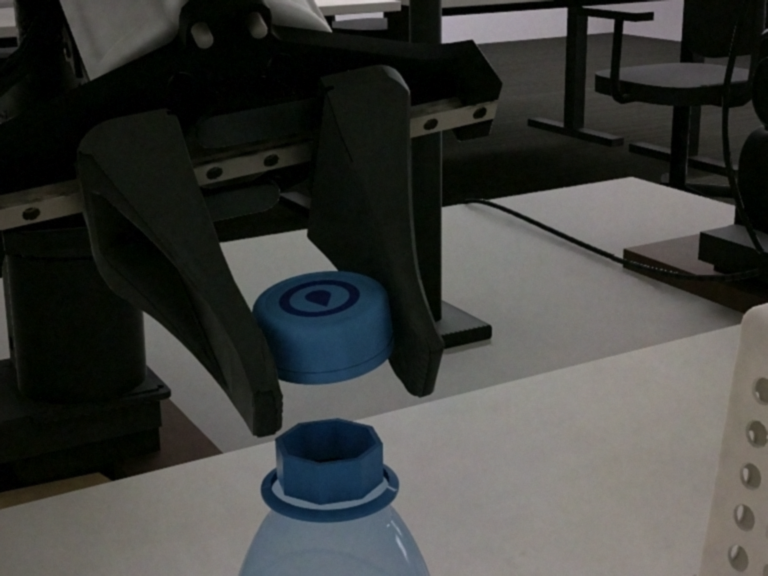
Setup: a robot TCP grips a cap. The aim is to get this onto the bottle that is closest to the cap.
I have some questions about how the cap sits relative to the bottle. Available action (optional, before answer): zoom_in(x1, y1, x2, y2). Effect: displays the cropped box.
zoom_in(210, 220, 510, 520)
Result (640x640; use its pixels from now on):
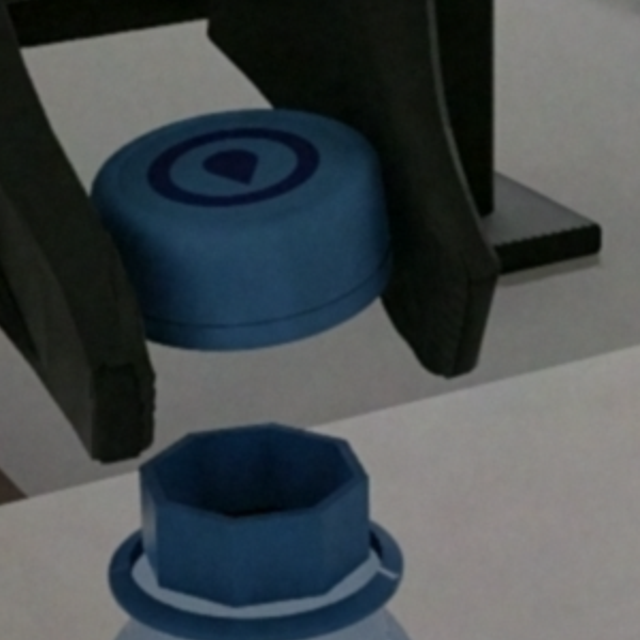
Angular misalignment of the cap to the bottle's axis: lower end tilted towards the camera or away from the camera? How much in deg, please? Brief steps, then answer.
Lower end at [247, 277]
10 mm back along its center line: [236, 194]
If it were straight, that would be at [244, 189]
The difference has a component of 4.1 px towards the camera
At about 3.13 px/mm, that's 4.1 / 3.13 = 1.3 mm
Its top leans asin(1.3 / 10) = 7° that way, so its lower end points away from the camera
So: 7 degrees away
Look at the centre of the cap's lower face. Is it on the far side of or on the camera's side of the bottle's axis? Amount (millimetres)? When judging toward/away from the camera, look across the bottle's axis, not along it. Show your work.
Lower end at [247, 277], bottle at [254, 471]
Gap along the axis ≈ 22.7 mm
Pushed straight on, it lands at [253, 470]
Its miss has a component of 1.1 px away from the camera
Scale that way ≈ 3.97 px/mm
Offset = 1.1 / 3.97 = 0.3 mm
So: 0.3 mm to the far side
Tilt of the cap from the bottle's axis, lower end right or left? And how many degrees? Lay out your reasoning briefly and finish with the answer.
Lower end at [247, 277]
10 mm back along its center line: [236, 194]
If it were straight, that would be at [244, 189]
The difference has a component of 7.4 px left
At about 9.5 px/mm, that's 7.4 / 9.5 = 0.8 mm
Its top leans asin(0.8 / 10) = 5° that way, so its lower end points right
So: 5 degrees right
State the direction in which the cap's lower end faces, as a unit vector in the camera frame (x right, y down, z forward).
[0.09, 0.90, 0.44]
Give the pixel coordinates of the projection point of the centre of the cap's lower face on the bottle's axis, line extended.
[247, 278]
